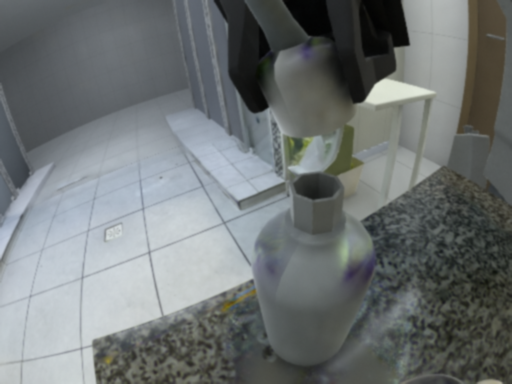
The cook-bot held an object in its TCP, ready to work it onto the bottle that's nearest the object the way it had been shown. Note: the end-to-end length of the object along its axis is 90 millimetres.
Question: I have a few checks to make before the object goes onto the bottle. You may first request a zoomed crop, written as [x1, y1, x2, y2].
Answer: [200, 0, 470, 270]
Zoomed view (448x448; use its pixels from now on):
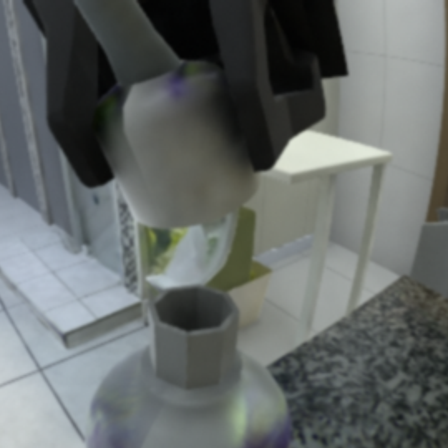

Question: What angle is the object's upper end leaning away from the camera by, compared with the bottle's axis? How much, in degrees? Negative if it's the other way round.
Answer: -10

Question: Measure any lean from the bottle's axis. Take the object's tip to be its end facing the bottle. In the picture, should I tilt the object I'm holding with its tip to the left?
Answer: Yes

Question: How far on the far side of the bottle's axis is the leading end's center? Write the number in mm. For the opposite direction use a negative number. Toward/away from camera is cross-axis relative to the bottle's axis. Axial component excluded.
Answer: 0

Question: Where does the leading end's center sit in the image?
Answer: [194, 189]

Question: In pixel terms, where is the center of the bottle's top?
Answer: [193, 307]

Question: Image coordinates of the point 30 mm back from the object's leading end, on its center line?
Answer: [133, 33]

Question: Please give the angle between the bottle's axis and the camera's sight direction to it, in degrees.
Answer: 56°

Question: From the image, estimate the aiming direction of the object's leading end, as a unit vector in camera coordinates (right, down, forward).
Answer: [0.41, 0.68, 0.61]

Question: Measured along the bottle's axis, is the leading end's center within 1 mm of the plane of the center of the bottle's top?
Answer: no

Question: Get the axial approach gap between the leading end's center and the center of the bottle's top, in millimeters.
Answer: 26 mm

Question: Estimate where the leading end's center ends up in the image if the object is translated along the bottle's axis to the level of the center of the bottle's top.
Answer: [194, 306]

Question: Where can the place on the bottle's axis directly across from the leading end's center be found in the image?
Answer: [192, 189]
